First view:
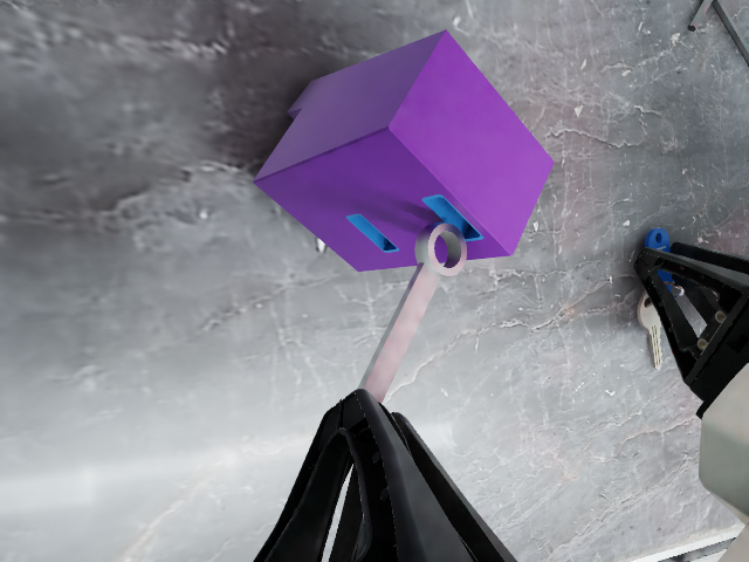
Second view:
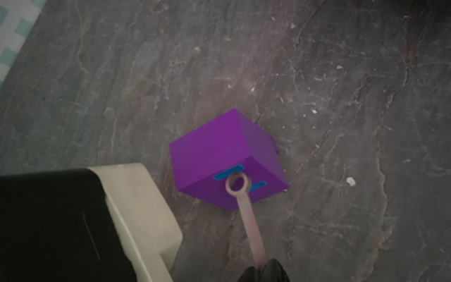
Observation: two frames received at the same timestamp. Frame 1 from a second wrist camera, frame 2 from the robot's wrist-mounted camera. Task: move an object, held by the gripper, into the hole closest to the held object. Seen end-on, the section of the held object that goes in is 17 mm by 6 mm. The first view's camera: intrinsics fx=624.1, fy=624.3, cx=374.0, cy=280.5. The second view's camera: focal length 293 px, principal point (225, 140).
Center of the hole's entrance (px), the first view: (453, 218)
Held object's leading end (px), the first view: (451, 228)
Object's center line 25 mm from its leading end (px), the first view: (419, 295)
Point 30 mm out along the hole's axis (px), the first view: (411, 300)
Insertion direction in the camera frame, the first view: [0.44, -0.82, 0.37]
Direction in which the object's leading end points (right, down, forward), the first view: [0.43, -0.83, 0.37]
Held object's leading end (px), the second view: (235, 172)
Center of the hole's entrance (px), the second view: (228, 172)
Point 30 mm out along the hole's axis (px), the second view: (240, 215)
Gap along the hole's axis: 1 mm
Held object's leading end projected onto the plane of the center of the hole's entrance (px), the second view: (234, 171)
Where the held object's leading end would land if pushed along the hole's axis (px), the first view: (452, 226)

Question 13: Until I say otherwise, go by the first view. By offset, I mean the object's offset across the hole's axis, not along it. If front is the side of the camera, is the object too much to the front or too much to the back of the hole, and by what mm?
Too much to the back, 4 mm.

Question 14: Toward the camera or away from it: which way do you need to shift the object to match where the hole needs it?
Toward

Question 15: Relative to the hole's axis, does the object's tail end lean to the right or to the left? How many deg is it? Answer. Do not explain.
1 deg right

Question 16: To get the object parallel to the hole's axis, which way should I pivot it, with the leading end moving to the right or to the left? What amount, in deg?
1 deg right

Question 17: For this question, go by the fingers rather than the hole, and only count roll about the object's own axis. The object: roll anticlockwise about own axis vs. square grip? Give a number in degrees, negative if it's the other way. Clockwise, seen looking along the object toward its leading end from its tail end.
-1

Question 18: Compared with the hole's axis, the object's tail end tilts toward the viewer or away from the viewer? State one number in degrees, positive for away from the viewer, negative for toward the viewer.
0
